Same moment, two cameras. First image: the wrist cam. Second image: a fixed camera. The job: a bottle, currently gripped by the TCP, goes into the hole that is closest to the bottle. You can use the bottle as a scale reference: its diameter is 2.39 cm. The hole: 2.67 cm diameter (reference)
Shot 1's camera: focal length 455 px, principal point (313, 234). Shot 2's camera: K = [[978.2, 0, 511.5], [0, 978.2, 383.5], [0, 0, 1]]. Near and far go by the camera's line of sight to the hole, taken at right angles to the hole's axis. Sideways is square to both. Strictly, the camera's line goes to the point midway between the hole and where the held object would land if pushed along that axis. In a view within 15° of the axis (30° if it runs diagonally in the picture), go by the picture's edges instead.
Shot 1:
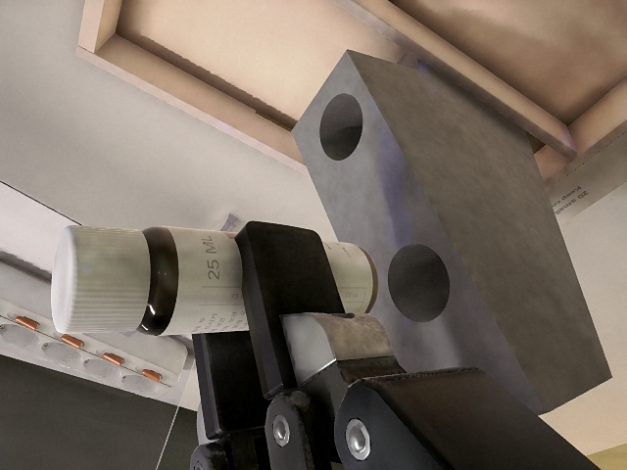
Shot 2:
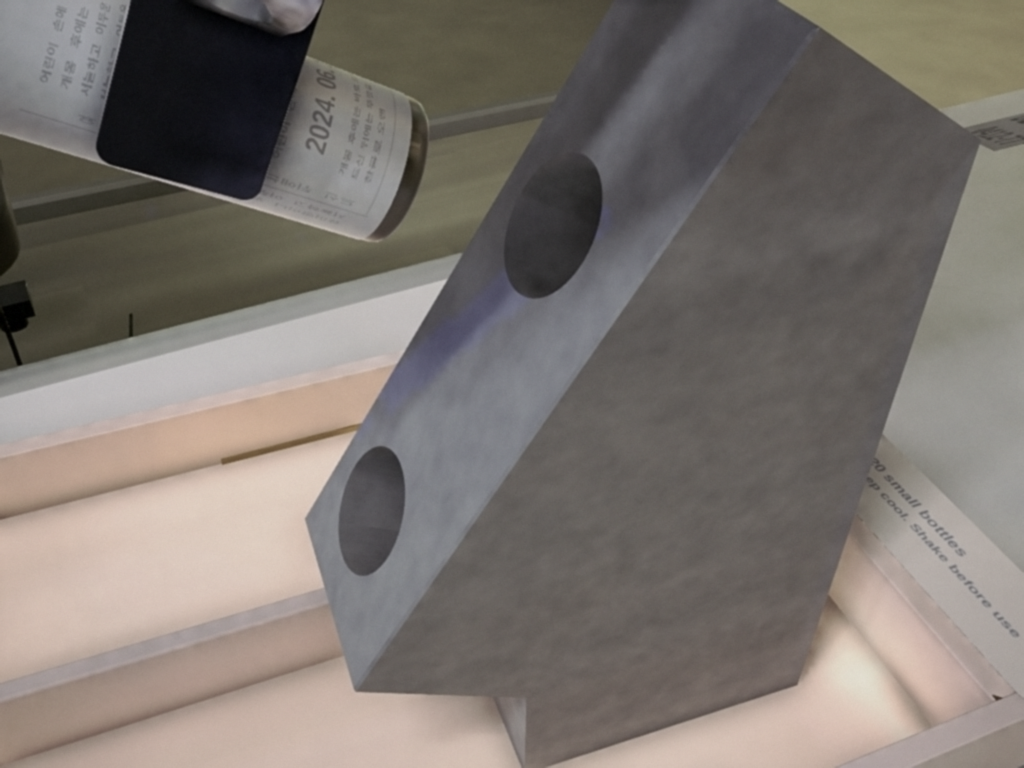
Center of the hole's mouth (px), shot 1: (416, 282)
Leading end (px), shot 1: (352, 283)
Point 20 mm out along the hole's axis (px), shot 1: (374, 288)
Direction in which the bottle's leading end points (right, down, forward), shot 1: [0.78, 0.08, 0.62]
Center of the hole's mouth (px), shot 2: (550, 225)
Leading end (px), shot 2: (399, 173)
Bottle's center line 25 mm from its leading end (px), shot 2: (246, 121)
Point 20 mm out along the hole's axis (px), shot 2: (457, 187)
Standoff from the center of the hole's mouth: 29.6 mm
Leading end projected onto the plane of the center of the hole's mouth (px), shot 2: (541, 229)
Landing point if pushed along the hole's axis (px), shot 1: (417, 275)
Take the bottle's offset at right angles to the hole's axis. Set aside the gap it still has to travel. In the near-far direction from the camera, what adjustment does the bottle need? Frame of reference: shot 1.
Move it farther from the camera.
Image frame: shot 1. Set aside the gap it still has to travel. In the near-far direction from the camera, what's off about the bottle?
It's too near the camera.
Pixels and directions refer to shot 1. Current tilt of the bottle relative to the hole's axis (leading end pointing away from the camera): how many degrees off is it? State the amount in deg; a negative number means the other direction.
2
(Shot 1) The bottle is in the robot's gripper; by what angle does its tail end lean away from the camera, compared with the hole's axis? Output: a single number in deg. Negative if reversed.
-2
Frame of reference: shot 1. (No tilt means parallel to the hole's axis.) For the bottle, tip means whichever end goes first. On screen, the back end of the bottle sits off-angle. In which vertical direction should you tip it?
Down
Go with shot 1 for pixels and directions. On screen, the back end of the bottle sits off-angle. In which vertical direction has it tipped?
Up
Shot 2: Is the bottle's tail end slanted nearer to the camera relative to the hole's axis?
No
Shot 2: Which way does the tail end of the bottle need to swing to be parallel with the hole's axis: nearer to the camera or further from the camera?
Nearer
